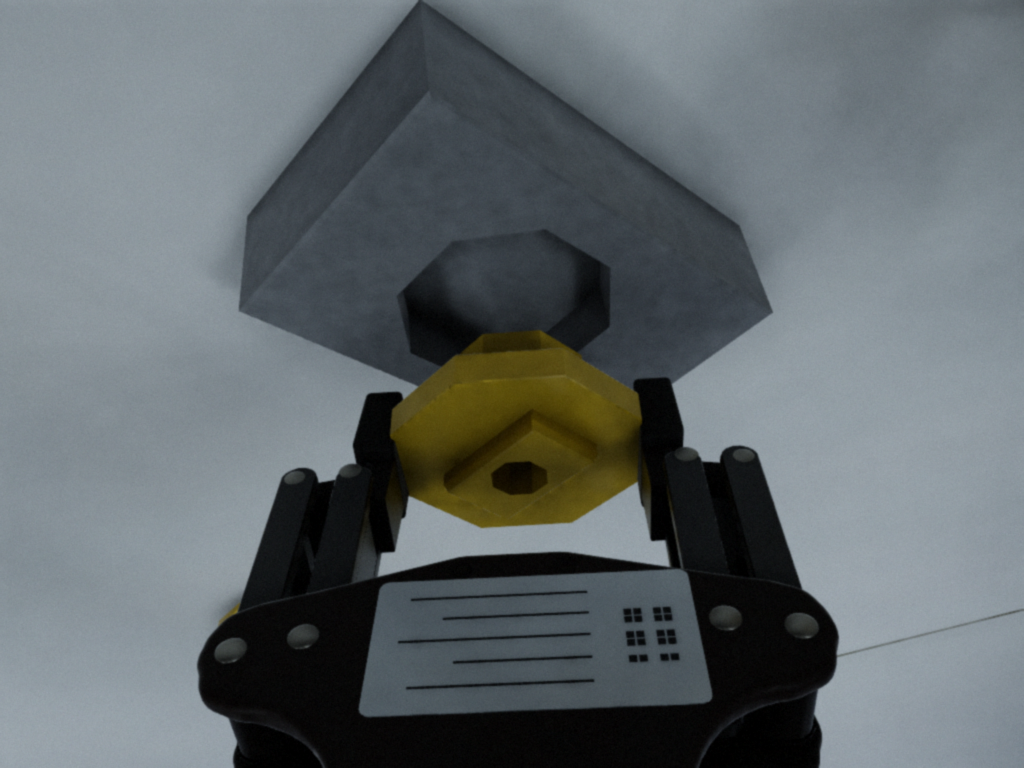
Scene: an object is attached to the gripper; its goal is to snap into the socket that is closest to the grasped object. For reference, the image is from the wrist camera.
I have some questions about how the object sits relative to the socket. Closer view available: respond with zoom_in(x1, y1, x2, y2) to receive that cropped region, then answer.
zoom_in(320, 170, 710, 560)
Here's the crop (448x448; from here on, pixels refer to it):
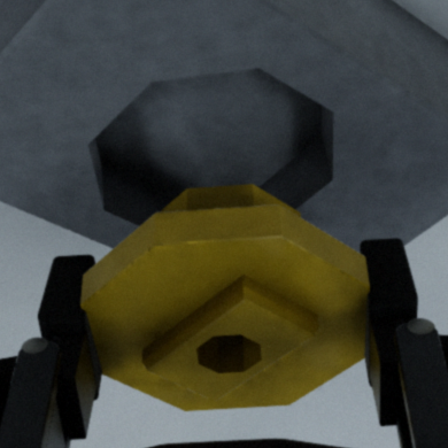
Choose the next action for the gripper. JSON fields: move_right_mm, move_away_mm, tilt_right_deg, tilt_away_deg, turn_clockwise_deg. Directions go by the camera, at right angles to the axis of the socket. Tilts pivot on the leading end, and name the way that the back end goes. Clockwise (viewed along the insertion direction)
{"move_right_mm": 0.1, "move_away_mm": -2.5, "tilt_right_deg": 5, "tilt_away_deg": 4, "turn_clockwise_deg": 0}
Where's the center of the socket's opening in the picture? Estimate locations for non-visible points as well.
(214, 163)
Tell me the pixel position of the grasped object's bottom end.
(225, 237)
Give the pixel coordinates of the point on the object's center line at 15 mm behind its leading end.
(227, 301)
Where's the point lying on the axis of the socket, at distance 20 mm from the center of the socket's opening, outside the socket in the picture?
(226, 243)
